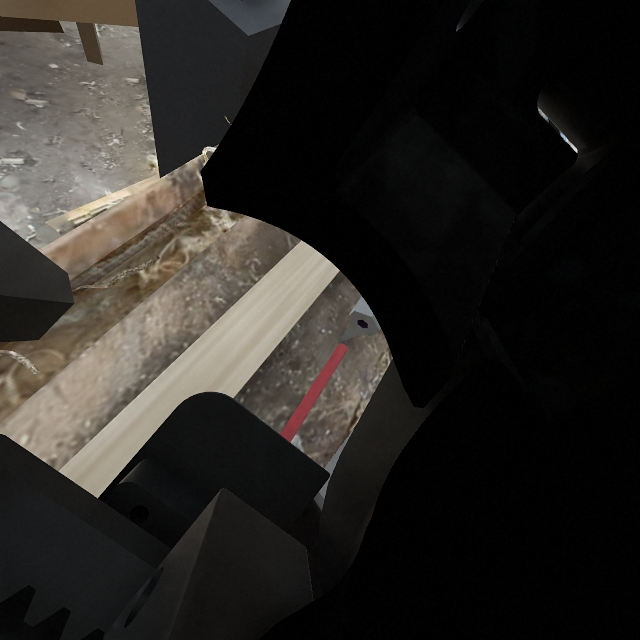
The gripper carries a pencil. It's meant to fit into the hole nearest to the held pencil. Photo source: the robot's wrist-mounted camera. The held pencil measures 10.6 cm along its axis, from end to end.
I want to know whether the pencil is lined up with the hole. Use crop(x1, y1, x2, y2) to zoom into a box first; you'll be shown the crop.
crop(270, 270, 390, 390)
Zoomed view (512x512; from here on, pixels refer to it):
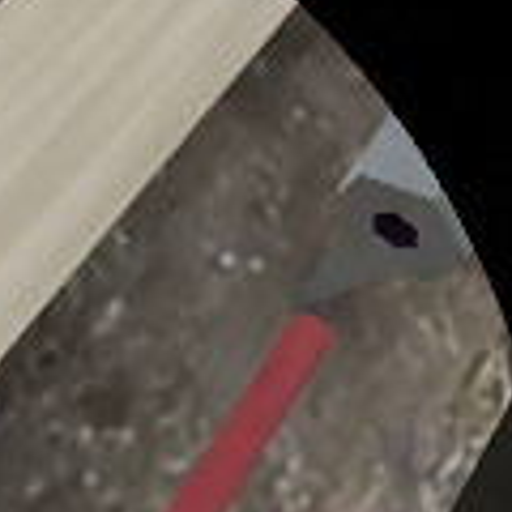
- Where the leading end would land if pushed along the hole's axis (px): (391, 210)
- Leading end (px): (313, 328)
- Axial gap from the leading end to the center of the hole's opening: 2.20 cm
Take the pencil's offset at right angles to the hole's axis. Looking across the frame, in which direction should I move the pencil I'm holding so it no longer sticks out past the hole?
To the right.
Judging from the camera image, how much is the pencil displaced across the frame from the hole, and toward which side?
2.0 mm toward the left
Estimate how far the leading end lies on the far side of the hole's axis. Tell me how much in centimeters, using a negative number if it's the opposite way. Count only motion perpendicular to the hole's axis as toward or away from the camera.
-0.36
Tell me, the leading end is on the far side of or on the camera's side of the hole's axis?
Camera's side
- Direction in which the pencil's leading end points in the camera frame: [0.51, -0.69, 0.51]
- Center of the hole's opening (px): (395, 230)
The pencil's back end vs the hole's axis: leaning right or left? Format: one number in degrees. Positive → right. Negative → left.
1
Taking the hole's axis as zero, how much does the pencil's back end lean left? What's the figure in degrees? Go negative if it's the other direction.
-1
